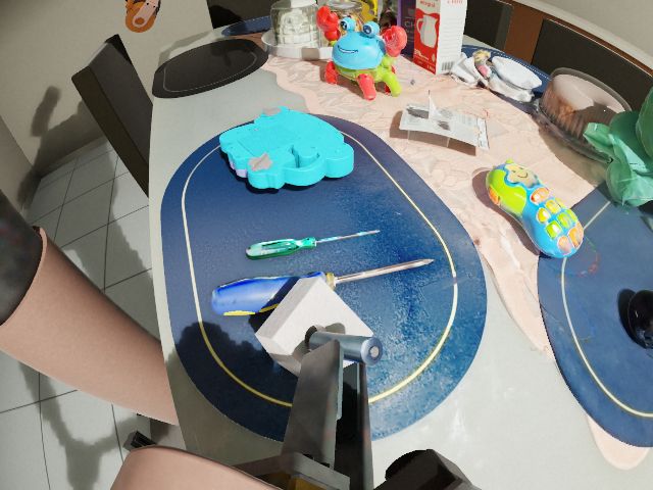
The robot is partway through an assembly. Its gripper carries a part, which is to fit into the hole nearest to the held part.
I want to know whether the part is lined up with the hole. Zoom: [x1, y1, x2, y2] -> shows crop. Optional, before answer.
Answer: [280, 270, 390, 380]
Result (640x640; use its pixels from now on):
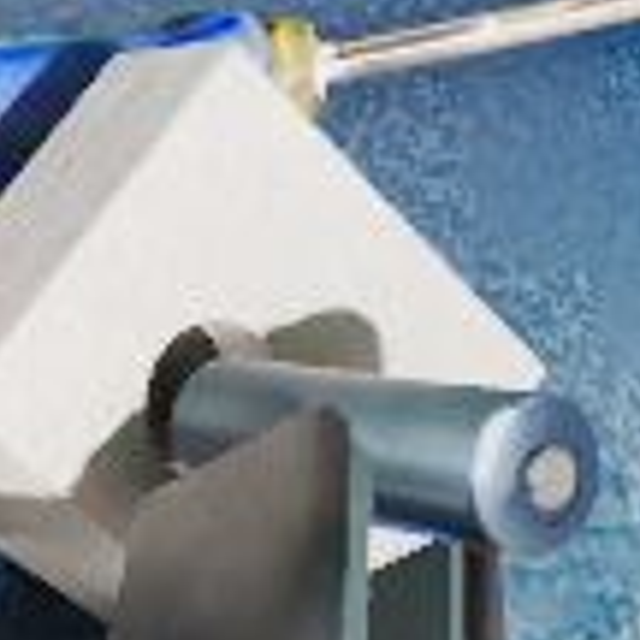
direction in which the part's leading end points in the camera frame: [-0.55, 0.16, 0.82]
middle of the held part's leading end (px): (225, 423)
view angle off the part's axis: 33°
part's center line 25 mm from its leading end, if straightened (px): (367, 449)
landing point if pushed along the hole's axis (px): (211, 420)
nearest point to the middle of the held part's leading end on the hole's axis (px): (230, 403)
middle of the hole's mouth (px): (216, 400)
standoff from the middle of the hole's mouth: 3 mm
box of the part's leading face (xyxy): [167, 357, 282, 489]
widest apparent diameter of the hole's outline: 162 px
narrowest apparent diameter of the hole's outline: 139 px
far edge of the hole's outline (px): (283, 413)
